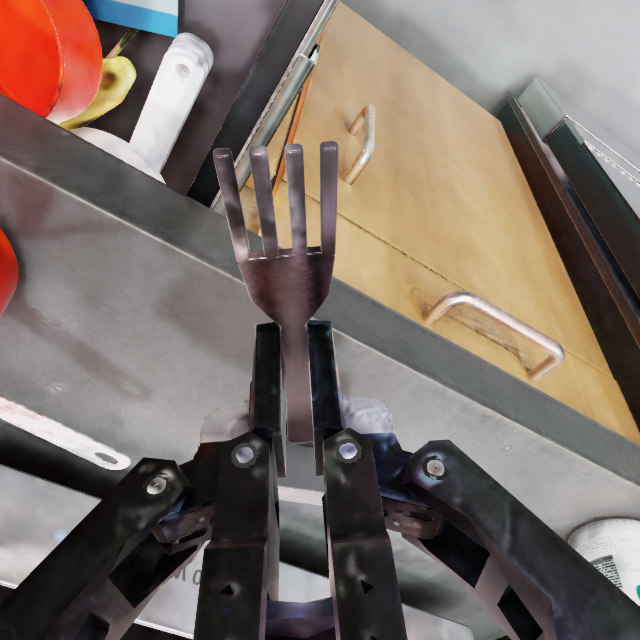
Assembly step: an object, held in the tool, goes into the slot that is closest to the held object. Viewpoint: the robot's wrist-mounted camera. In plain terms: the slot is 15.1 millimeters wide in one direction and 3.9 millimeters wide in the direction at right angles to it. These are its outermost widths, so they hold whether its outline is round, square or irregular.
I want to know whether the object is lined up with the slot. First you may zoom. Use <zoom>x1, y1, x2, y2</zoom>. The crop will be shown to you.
<zoom>270, 390, 370, 490</zoom>
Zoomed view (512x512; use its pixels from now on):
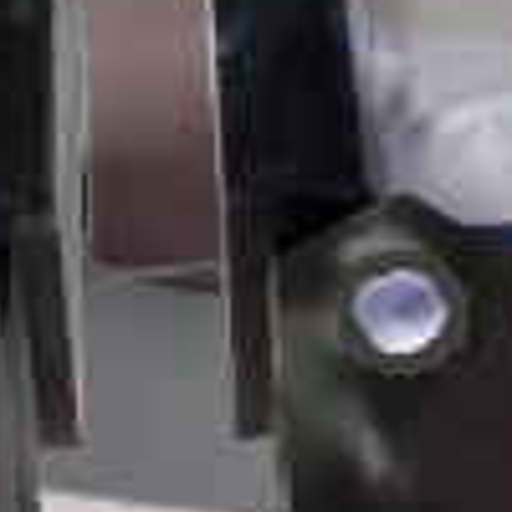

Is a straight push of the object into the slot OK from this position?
Not yet. Tilt the object's back end 5 deg to the right and 6 deg toward the bottom of the picture, pivoting on its leading end. Turn it 12 deg clockwise, as seen from its back end. Move the object 2 mm to the left. Then guide it straight in.
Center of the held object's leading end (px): (175,253)
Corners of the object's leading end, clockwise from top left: (98,245), (250,232), (252,262), (99,275)
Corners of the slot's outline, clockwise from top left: (66,227), (241,252), (235,298), (59,273)
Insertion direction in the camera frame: [-0.07, 0.43, 0.90]
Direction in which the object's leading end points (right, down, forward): [0.01, 0.51, 0.86]

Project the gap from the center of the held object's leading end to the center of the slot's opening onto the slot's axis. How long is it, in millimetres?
Can't tell exactly from nearly end-on: about 0 to 8 mm. A look from the side would settle it.
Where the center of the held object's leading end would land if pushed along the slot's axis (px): (173,263)
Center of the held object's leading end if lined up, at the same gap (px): (152,252)
